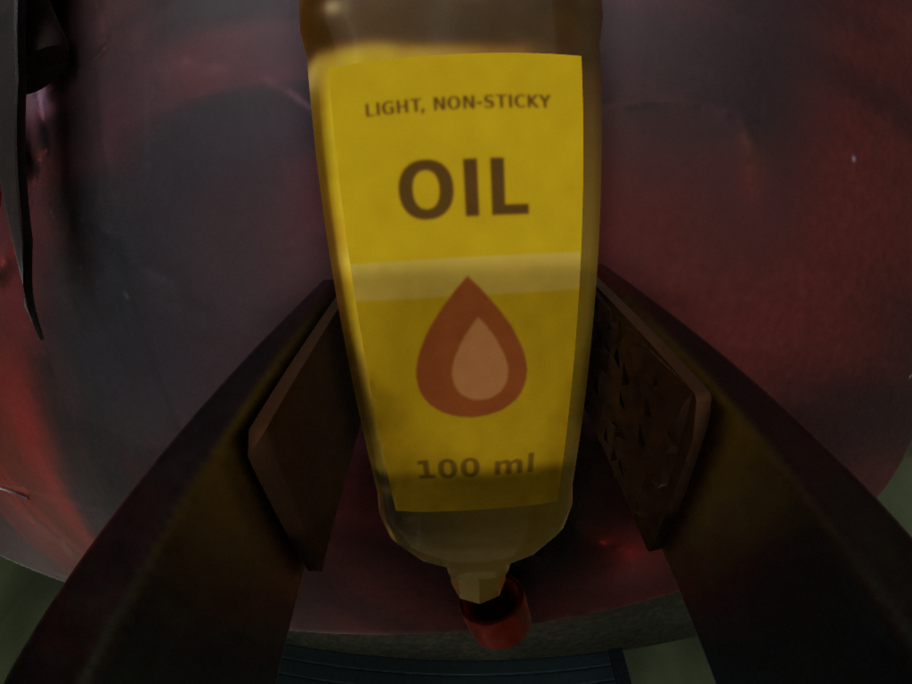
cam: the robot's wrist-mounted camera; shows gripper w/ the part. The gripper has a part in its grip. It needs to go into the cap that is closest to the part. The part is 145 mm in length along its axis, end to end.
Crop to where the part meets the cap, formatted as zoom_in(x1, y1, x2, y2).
zoom_in(340, 410, 560, 630)
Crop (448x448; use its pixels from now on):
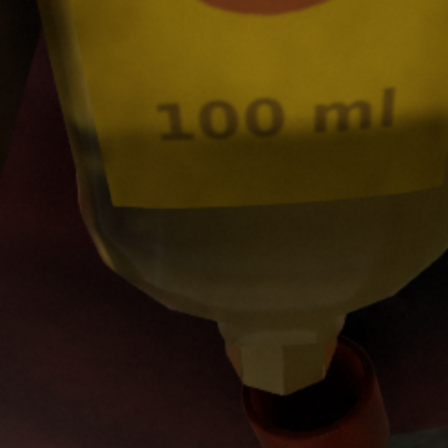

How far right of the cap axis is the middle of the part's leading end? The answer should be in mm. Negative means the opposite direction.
-1.6

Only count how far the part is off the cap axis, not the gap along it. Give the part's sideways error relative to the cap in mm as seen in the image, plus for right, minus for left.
-1.6 mm

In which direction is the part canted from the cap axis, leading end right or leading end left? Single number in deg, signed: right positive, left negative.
-10

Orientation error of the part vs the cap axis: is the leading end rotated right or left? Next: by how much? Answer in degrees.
10 degrees left

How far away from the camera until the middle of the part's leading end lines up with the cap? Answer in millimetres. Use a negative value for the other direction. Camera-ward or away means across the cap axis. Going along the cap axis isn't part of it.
-2.1

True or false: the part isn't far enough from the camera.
False

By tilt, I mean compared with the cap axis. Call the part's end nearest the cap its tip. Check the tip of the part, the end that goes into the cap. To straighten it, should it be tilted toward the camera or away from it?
Toward the camera

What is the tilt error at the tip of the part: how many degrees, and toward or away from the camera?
6° away from the camera

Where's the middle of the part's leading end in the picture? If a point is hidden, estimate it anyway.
x=281, y=349

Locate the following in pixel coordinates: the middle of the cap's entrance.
x=306, y=382

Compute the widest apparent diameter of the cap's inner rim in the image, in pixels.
116

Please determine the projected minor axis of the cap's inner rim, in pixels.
91

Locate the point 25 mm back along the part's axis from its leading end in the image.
x=277, y=248

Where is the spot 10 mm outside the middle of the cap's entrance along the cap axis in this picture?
x=292, y=347

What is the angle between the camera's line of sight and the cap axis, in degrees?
33

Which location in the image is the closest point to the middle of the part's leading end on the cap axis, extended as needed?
x=296, y=356

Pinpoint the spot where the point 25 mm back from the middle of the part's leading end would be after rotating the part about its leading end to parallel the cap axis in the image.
x=239, y=243

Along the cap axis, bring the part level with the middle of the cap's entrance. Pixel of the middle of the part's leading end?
x=291, y=375
